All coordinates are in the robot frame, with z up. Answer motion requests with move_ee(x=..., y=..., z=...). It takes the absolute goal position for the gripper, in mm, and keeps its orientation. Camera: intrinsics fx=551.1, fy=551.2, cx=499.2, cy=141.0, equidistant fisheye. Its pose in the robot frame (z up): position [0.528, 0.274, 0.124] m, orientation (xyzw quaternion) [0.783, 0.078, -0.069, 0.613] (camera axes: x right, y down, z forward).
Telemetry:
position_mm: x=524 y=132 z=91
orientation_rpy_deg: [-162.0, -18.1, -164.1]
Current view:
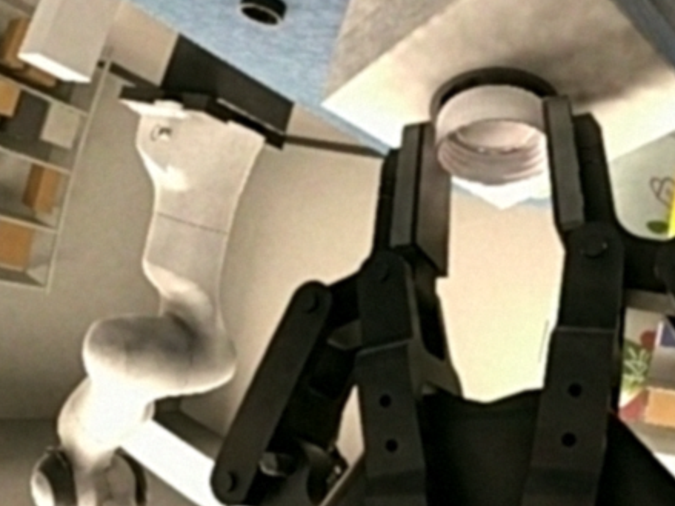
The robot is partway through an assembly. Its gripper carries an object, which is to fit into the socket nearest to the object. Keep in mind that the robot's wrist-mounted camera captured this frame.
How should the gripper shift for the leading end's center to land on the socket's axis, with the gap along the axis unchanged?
move_ee(x=524, y=131, z=92)
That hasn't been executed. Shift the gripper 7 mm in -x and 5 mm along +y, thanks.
move_ee(x=517, y=137, z=91)
